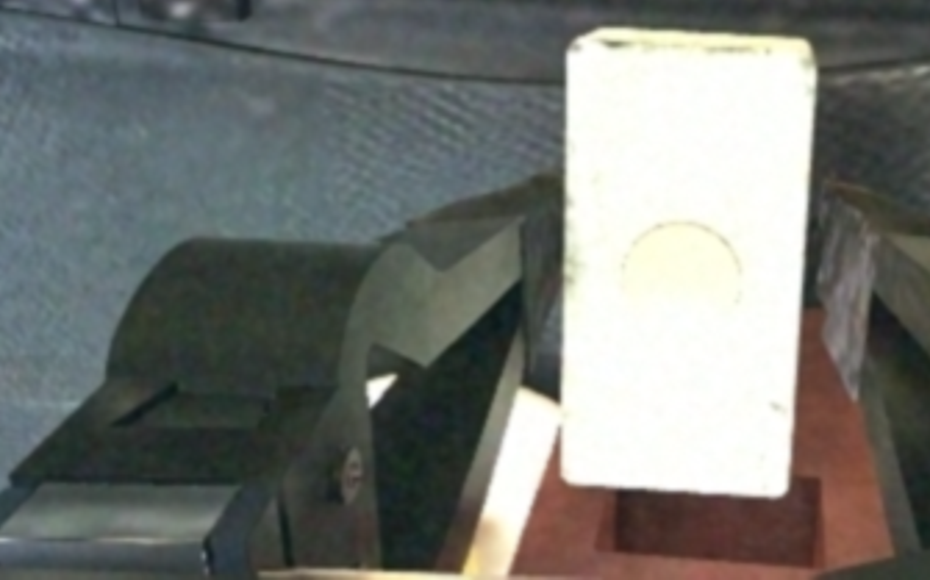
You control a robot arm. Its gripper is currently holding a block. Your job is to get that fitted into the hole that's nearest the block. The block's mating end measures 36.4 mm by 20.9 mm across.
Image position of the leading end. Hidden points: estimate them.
(679, 458)
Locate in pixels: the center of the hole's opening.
(713, 512)
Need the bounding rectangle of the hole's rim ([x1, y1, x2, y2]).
[592, 461, 826, 570]
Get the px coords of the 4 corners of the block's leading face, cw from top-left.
(585, 421), (786, 434), (787, 500), (560, 484)
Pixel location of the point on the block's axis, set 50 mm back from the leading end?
(687, 166)
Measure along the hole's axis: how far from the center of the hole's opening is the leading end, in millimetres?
12 mm
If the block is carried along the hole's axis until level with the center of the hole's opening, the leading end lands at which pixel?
(677, 518)
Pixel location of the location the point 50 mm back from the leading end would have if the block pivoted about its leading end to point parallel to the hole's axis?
(688, 181)
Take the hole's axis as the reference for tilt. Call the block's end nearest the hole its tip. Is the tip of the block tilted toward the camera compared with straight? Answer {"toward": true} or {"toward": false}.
{"toward": true}
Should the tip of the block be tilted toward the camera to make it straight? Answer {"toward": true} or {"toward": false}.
{"toward": false}
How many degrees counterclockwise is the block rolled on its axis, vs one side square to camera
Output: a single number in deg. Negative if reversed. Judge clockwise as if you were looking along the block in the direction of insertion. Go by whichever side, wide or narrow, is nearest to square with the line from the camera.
-5
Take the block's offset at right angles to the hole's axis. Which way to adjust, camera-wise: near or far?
Far.
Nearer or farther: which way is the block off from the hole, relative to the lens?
Nearer
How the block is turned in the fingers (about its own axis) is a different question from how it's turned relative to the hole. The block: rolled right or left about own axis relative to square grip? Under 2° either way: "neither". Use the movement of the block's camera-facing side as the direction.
left
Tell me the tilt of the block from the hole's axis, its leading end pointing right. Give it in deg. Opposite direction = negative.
0
